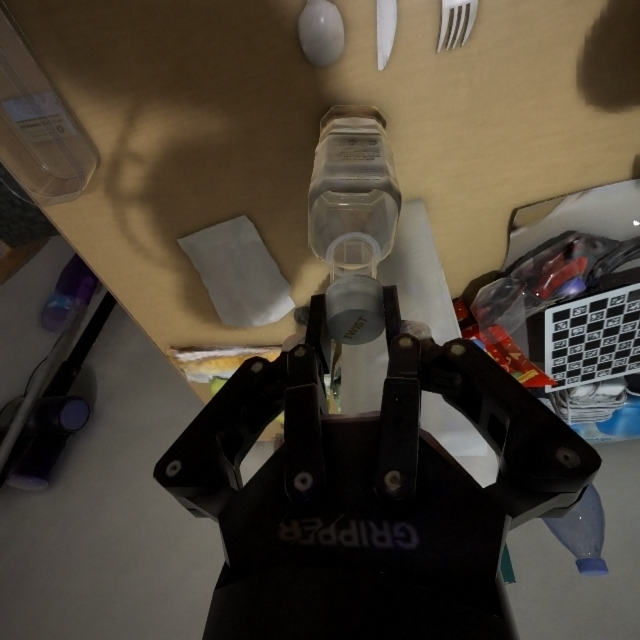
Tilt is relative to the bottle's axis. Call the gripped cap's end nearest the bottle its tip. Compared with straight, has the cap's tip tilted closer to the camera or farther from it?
Closer to the camera.
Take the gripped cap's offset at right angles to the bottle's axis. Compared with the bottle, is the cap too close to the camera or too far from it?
Too far
